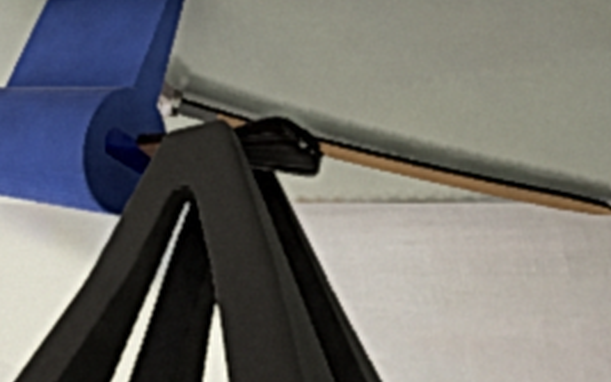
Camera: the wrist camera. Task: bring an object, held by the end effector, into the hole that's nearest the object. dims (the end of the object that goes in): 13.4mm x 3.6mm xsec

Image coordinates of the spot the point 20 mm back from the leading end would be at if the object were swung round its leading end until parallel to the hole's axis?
[222, 157]
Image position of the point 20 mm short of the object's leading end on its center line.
[223, 149]
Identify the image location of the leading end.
[149, 151]
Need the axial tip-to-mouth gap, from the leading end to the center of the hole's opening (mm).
2.0
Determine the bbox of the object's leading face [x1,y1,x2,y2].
[133, 133, 165, 168]
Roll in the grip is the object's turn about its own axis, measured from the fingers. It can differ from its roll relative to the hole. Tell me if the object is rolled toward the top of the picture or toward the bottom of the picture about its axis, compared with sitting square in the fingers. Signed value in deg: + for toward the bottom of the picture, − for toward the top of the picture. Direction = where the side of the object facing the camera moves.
-6
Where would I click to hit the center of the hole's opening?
[128, 151]
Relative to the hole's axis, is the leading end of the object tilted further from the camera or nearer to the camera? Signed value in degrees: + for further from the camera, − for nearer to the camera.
0
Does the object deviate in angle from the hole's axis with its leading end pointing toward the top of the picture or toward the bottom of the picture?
Down
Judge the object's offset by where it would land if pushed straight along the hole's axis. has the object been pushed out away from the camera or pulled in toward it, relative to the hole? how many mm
pushed out away from the camera, 4.9 mm
